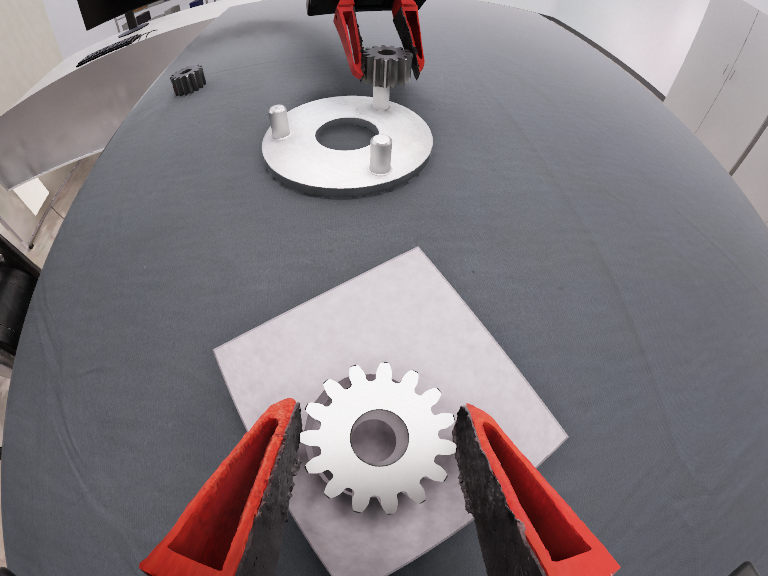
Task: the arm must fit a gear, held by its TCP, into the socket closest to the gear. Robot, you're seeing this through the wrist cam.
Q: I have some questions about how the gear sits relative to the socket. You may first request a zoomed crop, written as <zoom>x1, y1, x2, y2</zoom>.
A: <zoom>260, 270, 530, 540</zoom>
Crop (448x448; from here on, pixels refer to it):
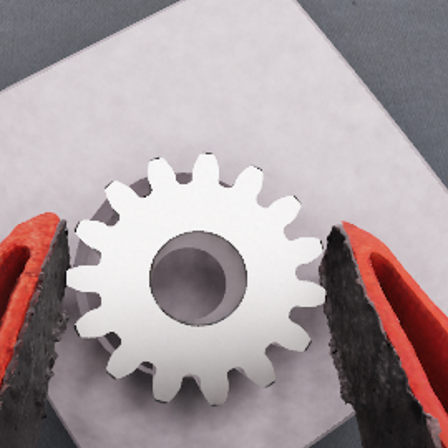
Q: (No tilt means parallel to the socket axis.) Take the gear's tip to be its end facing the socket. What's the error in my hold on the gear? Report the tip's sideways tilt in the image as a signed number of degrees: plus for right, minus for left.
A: -3°
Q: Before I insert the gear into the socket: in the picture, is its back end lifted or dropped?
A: Dropped
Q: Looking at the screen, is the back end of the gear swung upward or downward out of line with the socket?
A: downward
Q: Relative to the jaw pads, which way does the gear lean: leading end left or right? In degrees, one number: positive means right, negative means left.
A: -1
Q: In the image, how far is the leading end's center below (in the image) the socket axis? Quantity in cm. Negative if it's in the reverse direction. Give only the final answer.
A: 0.29
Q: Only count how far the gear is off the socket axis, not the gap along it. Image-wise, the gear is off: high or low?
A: Low
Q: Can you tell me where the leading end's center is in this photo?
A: (188, 283)
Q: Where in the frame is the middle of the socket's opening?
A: (179, 272)
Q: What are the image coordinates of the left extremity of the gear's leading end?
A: (82, 279)
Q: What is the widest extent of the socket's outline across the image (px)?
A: 212 px
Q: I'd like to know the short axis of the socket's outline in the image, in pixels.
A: 203 px
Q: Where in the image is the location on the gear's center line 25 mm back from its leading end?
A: (198, 278)
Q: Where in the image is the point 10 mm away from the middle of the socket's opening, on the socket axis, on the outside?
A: (179, 267)
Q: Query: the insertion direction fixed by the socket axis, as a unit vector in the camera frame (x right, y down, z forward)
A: [-0.05, 0.52, 0.85]
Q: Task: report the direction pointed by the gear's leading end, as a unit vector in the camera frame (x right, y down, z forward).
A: [-0.09, 0.46, 0.88]
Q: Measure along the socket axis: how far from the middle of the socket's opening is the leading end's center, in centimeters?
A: Can't tell exactly when looking along the axis: roughly 0.00 to 0.90 cm. A side view would help.
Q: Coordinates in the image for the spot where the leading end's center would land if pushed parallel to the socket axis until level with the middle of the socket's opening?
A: (188, 286)
